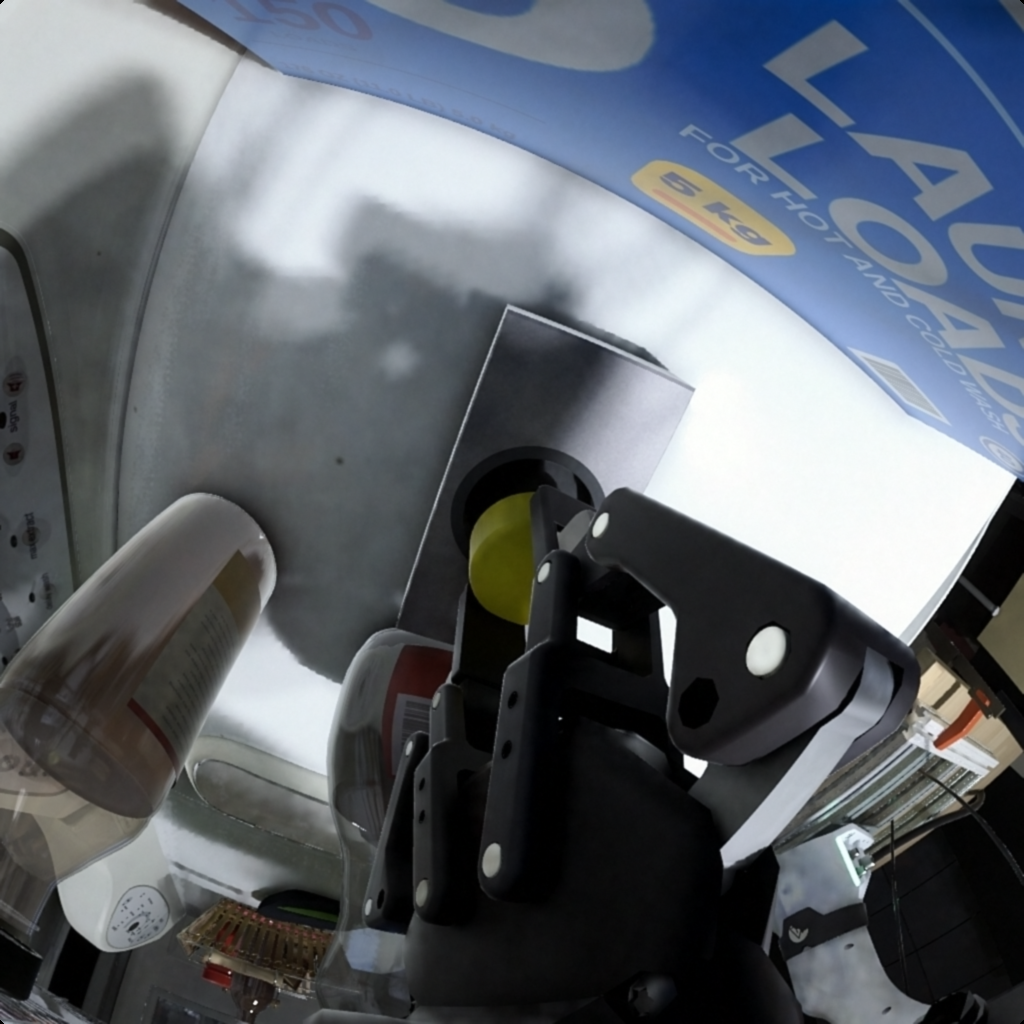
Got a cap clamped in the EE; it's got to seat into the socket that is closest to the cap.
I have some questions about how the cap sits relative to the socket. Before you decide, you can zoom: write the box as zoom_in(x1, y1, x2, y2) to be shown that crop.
zoom_in(420, 410, 660, 650)
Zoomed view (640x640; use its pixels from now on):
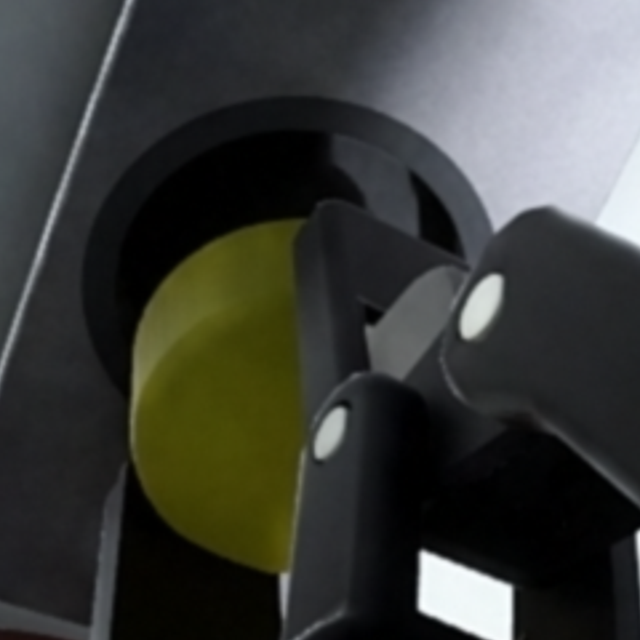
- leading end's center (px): [296, 364]
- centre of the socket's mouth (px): [292, 296]
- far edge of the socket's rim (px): [304, 442]
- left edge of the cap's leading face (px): [134, 379]
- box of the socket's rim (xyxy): [114, 129, 466, 442]
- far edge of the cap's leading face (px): [307, 491]
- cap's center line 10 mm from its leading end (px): [302, 411]
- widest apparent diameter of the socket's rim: 352 px
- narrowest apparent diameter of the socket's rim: 311 px
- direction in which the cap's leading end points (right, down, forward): [-0.03, -0.49, 0.87]
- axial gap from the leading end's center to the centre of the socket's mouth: 5.4 mm
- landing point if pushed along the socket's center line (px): [295, 341]
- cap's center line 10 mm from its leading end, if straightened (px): [300, 409]

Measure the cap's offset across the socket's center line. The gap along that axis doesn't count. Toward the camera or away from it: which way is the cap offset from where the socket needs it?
Away

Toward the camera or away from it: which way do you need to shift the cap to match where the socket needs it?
Toward
